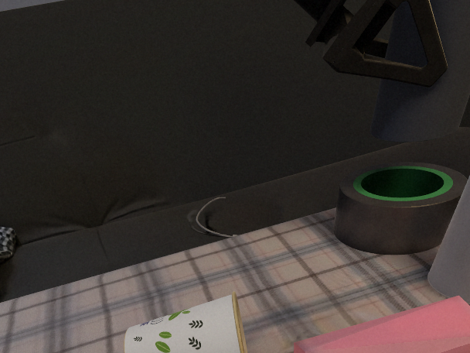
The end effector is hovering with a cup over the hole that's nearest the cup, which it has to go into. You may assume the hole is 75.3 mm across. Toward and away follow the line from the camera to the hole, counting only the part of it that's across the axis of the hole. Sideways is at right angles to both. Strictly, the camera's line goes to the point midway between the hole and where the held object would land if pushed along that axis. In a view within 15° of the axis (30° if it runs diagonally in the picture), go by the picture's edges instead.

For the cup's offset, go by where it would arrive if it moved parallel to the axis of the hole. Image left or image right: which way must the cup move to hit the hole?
Image right

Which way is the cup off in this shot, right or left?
It's off to the left.

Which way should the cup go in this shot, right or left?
It should go right.
